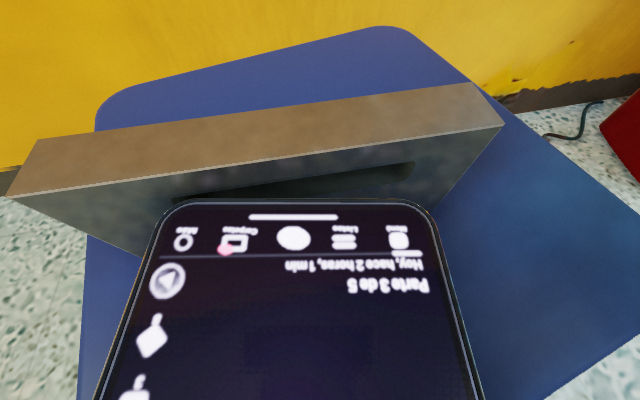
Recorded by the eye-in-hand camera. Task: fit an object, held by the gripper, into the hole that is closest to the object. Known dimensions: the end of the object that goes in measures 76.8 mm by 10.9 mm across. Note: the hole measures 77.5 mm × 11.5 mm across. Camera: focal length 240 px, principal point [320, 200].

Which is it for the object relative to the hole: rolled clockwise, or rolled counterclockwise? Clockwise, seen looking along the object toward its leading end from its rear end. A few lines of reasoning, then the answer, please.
Across its leading end, its midline runs from [189, 203] to [408, 204]
Matched to the hole, that would run from [192, 206] to [410, 202]
So it's rolled about 3° clockwise
Final answer: clockwise
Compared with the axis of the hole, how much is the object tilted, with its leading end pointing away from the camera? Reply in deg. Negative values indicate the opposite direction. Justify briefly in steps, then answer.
Leading end at [300, 204]
30 mm back along its center line: [296, 312]
If it were straight, that would be at [316, 310]
The difference has a component of 0.1 px away from the camera
At about 0.5 px/mm, that's 0.1 / 0.5 = 0.2 mm
Its rear end leans asin(0.2 / 30) = 0° that way
Final answer: 0
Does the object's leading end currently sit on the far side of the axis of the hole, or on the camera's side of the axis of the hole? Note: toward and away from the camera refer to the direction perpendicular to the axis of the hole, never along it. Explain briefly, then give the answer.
Leading end at [300, 204], hole at [298, 189]
Gap along the axis ≈ 7.0 mm
Pushed straight in, it lands at [297, 185]
Its miss has a component of 3.8 px towards the camera
Scale that way ≈ 1.73 px/mm
Offset = 3.8 / 1.73 = 2.2 mm
Final answer: camera's side
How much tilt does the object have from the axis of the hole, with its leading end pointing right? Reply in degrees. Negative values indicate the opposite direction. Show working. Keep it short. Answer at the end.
Leading end at [300, 204]
30 mm back along its center line: [296, 312]
If it were straight, that would be at [316, 310]
The difference has a component of 20.0 px left
At about 4.16 px/mm, that's 20.0 / 4.16 = 4.8 mm
Its rear end leans asin(4.8 / 30) = 9° that way, so its leading end points right
Final answer: +9
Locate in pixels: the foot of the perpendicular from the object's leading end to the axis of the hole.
[301, 207]
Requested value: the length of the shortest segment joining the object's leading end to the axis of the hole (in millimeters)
2.2
